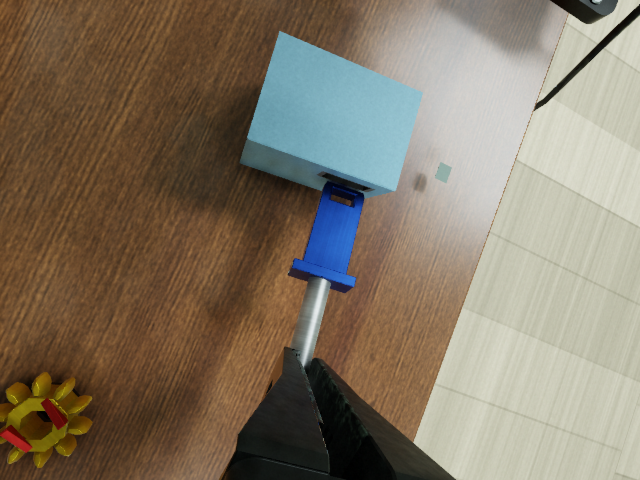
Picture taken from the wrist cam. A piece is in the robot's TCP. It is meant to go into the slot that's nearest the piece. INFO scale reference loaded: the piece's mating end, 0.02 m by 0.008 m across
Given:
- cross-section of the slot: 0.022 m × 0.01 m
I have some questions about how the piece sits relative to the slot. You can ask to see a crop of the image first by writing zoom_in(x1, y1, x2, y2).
zoom_in(240, 140, 440, 340)
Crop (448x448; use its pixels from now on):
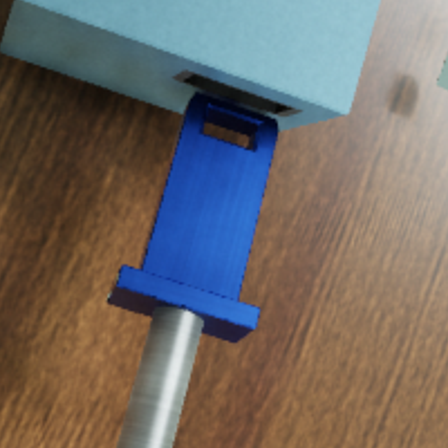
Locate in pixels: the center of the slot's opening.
(236, 94)
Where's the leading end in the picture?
(233, 111)
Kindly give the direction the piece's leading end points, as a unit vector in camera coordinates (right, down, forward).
[0.25, -0.89, 0.37]
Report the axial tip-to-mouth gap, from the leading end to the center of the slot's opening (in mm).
2.2 mm
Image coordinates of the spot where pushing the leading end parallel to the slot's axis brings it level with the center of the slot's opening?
(235, 101)
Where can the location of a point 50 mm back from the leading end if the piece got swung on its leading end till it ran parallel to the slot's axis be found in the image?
(168, 336)
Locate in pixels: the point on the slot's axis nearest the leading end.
(233, 104)
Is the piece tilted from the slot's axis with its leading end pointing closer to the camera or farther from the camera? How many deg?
farther, 18 deg
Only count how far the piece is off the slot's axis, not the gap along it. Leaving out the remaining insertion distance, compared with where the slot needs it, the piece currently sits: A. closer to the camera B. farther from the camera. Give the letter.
B
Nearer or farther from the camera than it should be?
farther
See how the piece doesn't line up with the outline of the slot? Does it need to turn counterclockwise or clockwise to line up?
clockwise
